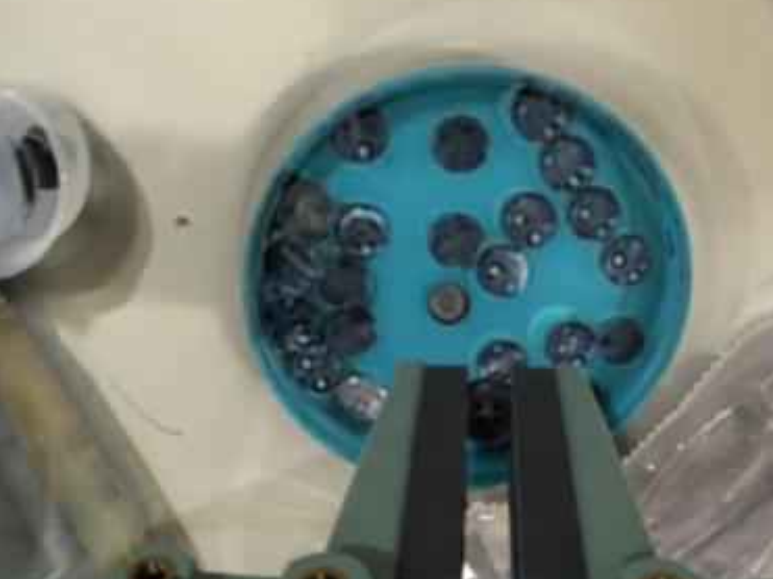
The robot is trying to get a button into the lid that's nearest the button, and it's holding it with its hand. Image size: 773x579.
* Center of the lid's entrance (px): (471, 301)
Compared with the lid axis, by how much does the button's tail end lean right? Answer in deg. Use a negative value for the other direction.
-6
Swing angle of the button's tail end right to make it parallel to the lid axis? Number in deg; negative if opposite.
+6
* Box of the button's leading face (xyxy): [452, 374, 525, 434]
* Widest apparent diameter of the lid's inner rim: 439 px
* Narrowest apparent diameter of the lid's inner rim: 409 px
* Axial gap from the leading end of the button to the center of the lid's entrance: 35 mm
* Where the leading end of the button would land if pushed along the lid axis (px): (473, 328)
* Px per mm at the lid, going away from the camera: 4.3
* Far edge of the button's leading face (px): (495, 434)
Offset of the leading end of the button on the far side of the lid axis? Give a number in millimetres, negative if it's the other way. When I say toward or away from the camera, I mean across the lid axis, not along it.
+7
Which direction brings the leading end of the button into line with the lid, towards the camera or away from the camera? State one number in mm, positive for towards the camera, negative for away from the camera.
+7
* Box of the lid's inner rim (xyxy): [248, 74, 685, 485]
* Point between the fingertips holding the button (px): (488, 424)
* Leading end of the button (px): (488, 405)
